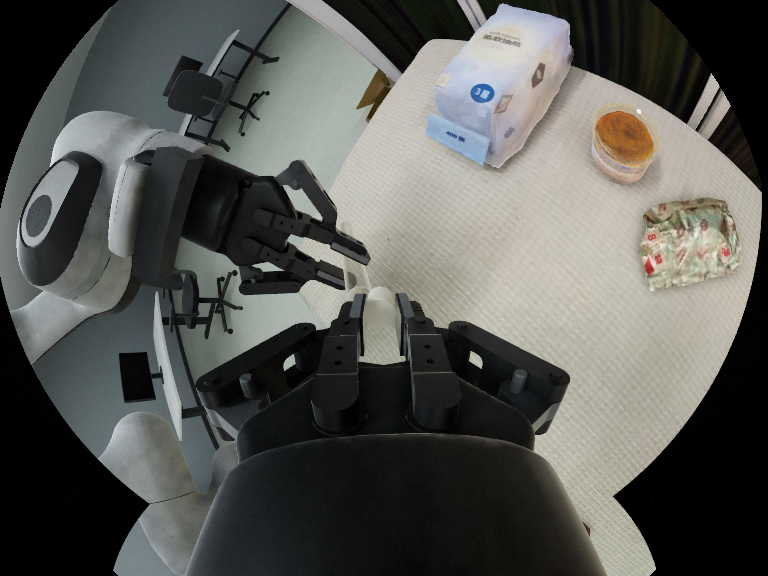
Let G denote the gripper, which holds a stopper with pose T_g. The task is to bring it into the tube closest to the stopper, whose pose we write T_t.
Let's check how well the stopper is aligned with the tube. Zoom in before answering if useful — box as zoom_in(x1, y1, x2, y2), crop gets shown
zoom_in(330, 260, 440, 370)
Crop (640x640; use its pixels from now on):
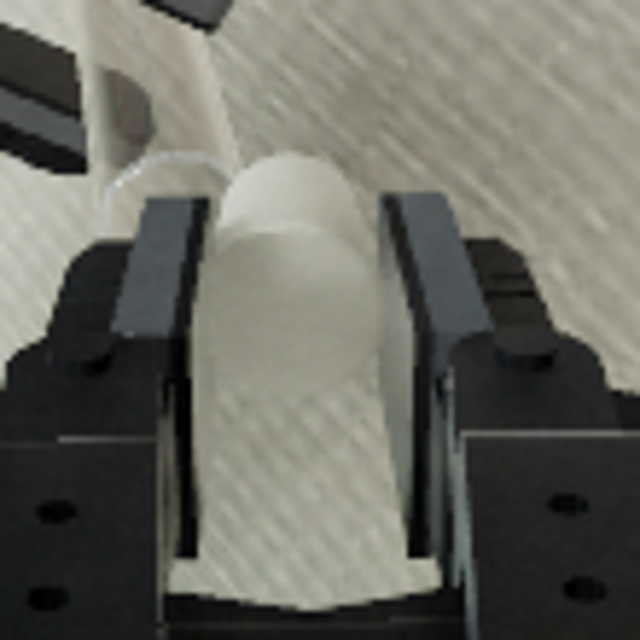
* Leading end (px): (290, 216)
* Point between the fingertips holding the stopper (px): (297, 308)
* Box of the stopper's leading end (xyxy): [221, 150, 358, 280]
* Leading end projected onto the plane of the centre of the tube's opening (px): (271, 161)
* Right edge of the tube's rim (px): (243, 205)

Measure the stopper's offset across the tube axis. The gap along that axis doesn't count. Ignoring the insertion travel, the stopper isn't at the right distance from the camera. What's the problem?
It's too close to the camera.
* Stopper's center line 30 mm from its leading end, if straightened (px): (338, 363)
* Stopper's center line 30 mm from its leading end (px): (293, 315)
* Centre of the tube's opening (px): (176, 222)
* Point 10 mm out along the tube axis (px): (185, 264)

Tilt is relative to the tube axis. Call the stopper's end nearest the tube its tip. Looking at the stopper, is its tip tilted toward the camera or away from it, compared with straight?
away

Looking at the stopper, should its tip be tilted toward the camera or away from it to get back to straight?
toward
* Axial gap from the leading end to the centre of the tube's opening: 13.7 mm
